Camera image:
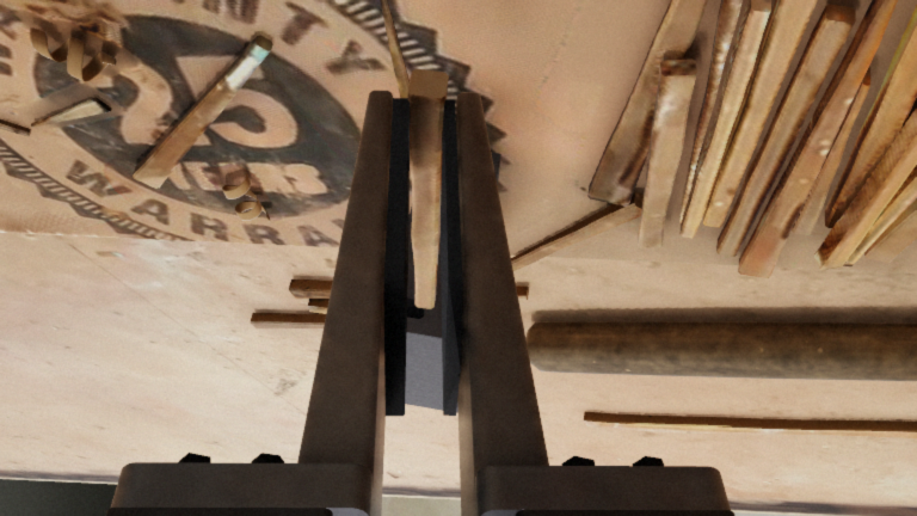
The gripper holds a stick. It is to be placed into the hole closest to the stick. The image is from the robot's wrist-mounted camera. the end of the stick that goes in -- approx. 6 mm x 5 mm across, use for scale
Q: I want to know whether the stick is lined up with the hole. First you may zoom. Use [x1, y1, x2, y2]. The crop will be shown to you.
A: [350, 240, 520, 410]
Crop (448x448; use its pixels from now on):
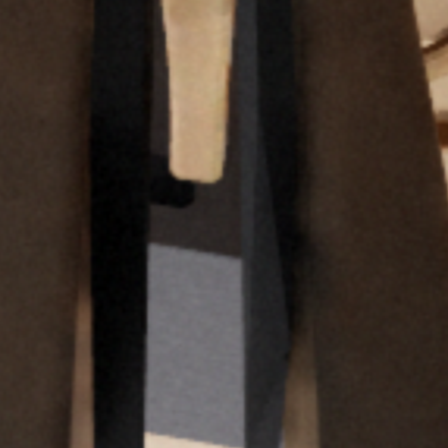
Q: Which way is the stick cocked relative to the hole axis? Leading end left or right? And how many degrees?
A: Left, 1 deg
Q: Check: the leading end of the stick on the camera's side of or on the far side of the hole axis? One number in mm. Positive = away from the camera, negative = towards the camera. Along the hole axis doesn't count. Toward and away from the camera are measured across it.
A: -7.6
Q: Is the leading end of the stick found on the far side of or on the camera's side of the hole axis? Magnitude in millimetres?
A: Camera's side, 7.6 mm
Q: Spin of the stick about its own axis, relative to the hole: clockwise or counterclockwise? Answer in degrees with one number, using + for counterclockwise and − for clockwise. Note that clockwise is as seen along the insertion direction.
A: 2
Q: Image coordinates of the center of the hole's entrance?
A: (165, 180)
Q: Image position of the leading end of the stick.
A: (198, 159)
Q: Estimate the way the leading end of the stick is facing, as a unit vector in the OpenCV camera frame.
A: [-0.03, 0.46, 0.89]
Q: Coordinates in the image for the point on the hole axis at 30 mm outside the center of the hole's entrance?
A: (160, 44)
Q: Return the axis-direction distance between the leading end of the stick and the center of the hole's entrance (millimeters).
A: 20.7 mm
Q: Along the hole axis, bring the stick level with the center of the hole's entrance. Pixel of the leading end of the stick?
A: (199, 246)
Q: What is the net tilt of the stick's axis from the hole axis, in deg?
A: 1 deg
